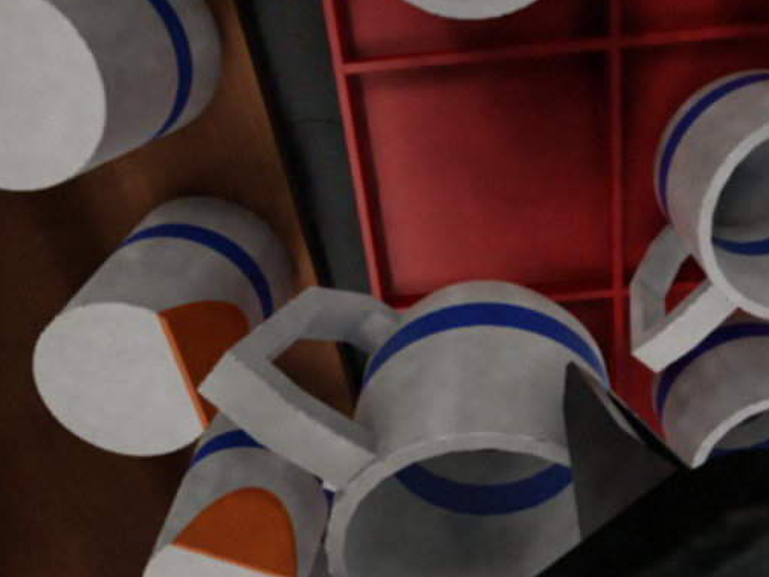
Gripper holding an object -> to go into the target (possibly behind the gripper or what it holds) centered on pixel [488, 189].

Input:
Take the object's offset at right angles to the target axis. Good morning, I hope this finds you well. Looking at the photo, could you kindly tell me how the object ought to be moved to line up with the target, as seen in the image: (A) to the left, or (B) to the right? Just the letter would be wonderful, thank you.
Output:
B

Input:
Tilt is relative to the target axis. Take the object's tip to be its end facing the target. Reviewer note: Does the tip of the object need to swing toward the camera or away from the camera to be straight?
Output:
The tip needs to swing 4° away from the camera.

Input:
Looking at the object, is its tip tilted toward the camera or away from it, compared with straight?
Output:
toward

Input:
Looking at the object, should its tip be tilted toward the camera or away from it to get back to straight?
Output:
away

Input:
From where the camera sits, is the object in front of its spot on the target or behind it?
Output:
behind

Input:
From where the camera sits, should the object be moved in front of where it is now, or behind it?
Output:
in front
